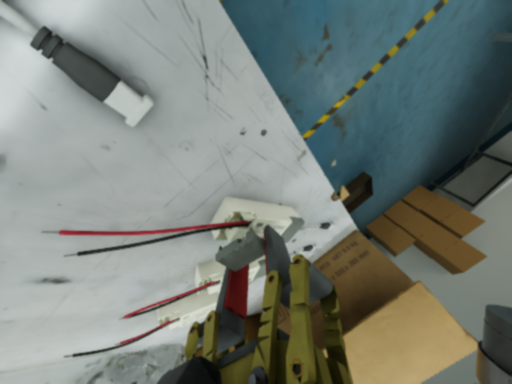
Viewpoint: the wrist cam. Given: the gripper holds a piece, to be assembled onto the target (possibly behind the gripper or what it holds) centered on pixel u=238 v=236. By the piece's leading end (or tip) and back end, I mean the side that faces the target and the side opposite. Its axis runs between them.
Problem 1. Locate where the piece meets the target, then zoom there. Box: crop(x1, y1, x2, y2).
crop(180, 190, 280, 290)
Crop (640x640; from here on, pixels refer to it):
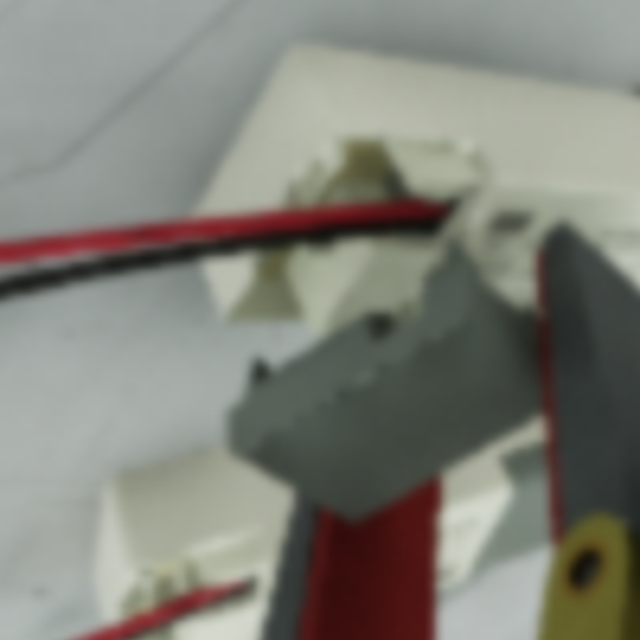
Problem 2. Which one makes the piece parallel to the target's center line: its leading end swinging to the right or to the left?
left
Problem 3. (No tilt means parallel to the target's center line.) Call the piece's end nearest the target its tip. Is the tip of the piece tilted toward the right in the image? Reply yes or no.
yes
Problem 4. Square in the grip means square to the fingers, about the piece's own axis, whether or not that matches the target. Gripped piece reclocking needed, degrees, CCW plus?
+8°
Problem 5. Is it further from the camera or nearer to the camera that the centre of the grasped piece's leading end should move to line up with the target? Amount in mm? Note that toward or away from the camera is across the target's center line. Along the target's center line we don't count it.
further, 2.5 mm
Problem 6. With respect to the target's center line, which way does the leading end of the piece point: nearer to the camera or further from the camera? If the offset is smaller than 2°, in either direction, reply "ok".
further
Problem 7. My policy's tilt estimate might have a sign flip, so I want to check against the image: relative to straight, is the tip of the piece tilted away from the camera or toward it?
The tip is tilted away from the camera.
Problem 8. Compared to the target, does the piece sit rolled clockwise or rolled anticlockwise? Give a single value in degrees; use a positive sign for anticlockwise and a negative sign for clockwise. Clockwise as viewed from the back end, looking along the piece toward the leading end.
-25
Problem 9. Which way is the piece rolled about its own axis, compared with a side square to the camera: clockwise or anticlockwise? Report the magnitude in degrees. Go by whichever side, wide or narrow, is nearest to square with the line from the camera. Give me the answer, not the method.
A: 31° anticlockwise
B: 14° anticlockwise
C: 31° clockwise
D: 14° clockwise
A
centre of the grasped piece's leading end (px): (395, 331)
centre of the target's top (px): (376, 296)
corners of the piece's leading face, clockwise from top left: (250, 357), (451, 231), (535, 305), (345, 419)
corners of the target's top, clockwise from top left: (371, 250), (440, 251), (381, 337), (312, 341)
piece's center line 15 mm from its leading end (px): (408, 419)
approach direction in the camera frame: [-0.44, -0.62, 0.65]
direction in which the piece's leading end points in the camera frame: [-0.18, -0.57, 0.80]
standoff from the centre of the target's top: 8.2 mm
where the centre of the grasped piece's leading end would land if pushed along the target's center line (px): (374, 287)
